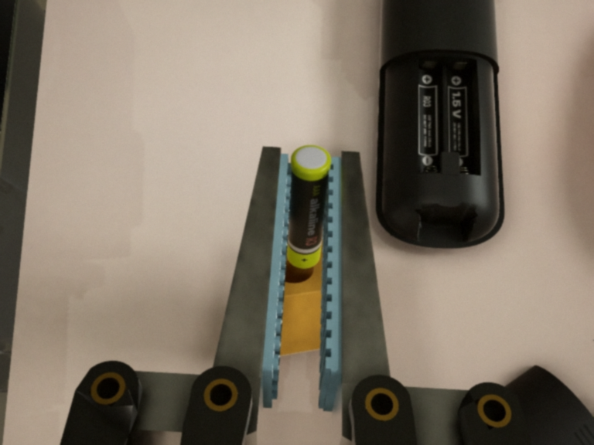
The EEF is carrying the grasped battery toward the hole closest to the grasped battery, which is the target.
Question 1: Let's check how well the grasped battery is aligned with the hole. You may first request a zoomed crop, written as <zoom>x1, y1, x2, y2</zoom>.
<zoom>210, 170, 380, 340</zoom>
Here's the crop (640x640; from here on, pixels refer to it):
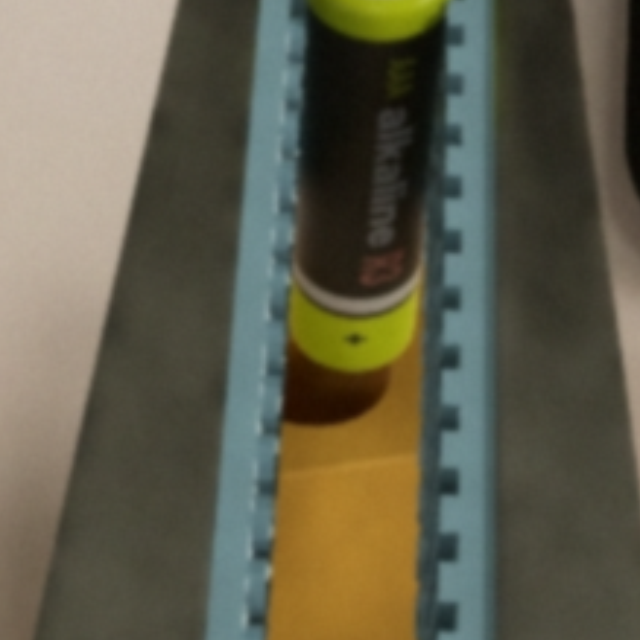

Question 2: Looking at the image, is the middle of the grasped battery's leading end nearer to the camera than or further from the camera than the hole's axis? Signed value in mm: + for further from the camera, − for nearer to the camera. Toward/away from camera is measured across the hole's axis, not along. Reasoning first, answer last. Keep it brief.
Leading end at (351, 330), hole at (311, 368)
Gap along the axis ≈ 4.6 mm
Pushed straight in, it lands at (347, 369)
Its miss has a component of 1.5 px further from the camera
Scale that way ≈ 8.44 px/mm
Offset = 1.5 / 8.44 = 0.2 mm
Answer: 0.2

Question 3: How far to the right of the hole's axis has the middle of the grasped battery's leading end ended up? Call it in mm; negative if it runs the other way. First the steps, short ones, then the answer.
Leading end at (351, 330), hole at (311, 368)
Gap along the axis ≈ 4.6 mm
Pushed straight in, it lands at (347, 369)
Its miss has a component of 36.1 px to the right
Scale that way ≈ 11.92 px/mm
Offset = 36.1 / 11.92 = 3.0 mm
Answer: 3.0

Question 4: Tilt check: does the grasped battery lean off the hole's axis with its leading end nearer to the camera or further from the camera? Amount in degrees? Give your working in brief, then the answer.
If it were straight, the grasped battery would be seen about 46° from end-on
It's seen about 35° from end-on
Its tail end leans 46 - 35 = 11° nearer to the camera, so its leading end points further from the camera
Answer: Further, 11 degrees
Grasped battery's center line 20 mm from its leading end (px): (363, 179)
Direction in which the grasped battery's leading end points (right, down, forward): [-0.04, 0.62, 0.78]
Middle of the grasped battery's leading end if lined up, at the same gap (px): (314, 329)
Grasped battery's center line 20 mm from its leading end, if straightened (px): (365, 144)
